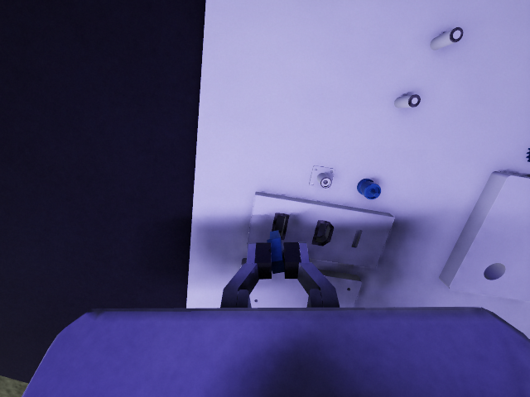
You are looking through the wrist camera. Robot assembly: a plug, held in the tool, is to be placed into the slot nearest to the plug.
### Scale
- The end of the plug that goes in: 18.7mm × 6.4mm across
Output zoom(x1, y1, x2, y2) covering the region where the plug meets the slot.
zoom(220, 190, 320, 290)
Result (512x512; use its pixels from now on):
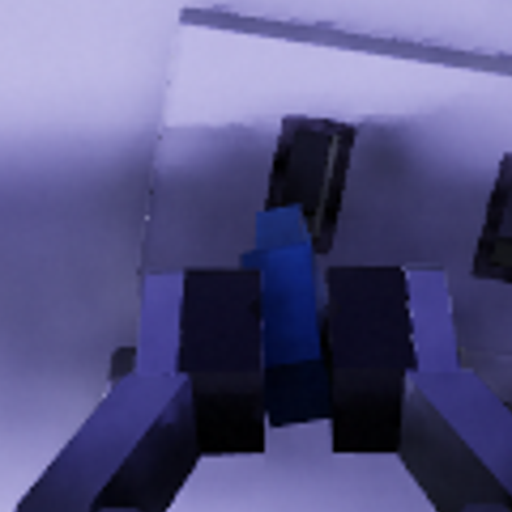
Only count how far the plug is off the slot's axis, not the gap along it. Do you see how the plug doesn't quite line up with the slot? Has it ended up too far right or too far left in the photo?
It's ended up too far left.
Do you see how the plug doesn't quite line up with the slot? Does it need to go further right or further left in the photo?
It needs to go further right.
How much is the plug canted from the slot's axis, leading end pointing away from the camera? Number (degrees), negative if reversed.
-7
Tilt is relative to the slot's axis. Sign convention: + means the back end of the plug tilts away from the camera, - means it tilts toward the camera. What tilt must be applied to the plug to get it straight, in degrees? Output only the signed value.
-7
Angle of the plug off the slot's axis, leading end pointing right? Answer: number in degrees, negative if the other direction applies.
1
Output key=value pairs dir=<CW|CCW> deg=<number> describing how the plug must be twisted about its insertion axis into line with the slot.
dir=CW deg=24
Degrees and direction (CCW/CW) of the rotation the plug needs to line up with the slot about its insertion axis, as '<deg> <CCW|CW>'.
24 CW
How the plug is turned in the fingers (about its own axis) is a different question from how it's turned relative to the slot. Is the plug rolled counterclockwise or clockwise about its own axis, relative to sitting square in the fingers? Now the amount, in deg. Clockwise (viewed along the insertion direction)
counterclockwise, 13°
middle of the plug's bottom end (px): [293, 260]
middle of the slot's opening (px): [306, 185]
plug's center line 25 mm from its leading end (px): [295, 382]
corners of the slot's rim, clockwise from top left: [294, 127], [341, 135], [318, 241], [273, 234]
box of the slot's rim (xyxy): [273, 127, 341, 241]
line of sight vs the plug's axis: 37°
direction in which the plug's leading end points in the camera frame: [0.04, -0.45, 0.89]
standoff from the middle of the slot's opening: 23.8 mm
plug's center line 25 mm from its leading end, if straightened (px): [299, 363]
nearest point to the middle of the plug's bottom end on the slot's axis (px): [313, 260]
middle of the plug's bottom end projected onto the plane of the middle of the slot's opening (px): [289, 186]
